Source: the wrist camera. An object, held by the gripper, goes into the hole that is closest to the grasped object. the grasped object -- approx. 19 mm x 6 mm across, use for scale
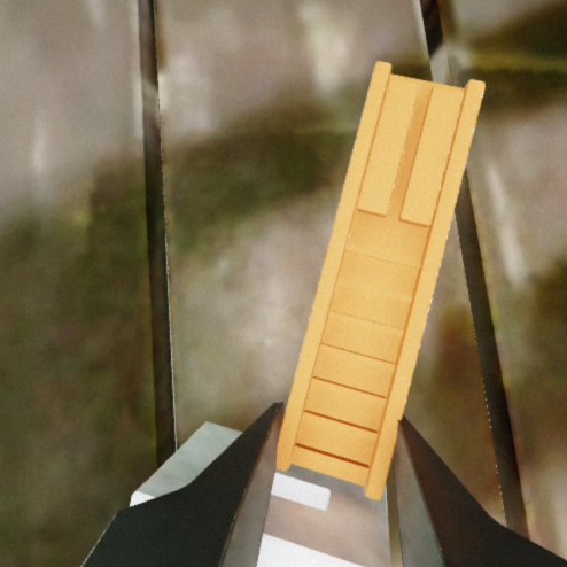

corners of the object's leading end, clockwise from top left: (276, 454), (379, 486), (381, 503), (270, 468)
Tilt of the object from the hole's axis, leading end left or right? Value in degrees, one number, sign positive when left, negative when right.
+1
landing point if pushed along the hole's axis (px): (321, 498)
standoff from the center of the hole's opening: 3.8 mm
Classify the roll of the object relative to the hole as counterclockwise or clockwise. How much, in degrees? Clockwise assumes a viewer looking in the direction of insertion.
2° counterclockwise
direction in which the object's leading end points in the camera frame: [-0.25, 0.97, -0.03]
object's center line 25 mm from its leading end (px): (361, 336)
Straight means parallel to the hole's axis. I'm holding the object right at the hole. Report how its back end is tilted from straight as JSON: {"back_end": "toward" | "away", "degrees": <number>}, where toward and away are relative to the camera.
{"back_end": "away", "degrees": 4}
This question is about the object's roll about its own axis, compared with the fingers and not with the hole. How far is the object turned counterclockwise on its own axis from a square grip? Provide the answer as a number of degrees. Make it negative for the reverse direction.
-2
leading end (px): (326, 477)
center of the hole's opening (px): (275, 483)
